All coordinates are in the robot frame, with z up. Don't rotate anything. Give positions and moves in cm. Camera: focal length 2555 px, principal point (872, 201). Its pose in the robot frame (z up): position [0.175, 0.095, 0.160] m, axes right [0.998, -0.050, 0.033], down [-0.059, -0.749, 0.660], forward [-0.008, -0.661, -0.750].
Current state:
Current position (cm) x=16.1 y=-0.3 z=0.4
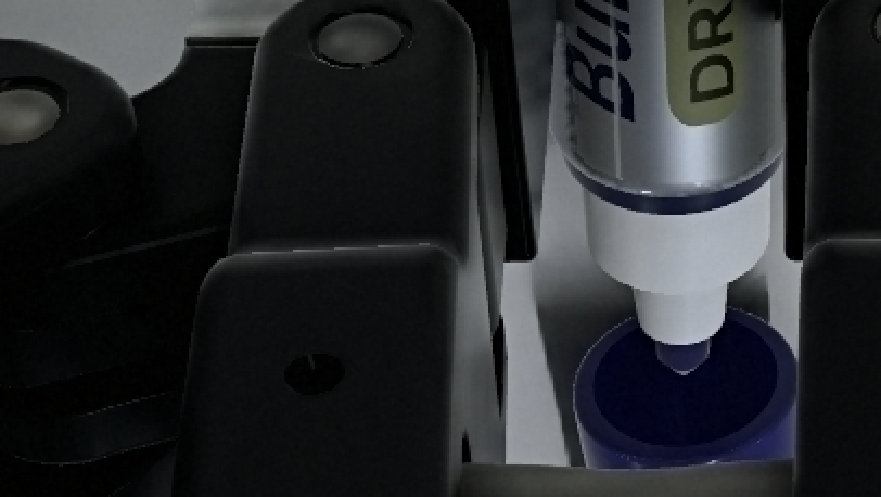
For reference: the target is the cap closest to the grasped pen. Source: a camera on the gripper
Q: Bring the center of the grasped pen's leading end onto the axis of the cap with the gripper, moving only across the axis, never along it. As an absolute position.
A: x=16.1 y=-0.3 z=0.4
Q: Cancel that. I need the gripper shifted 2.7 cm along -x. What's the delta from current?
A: x=-2.7 y=0.0 z=0.0
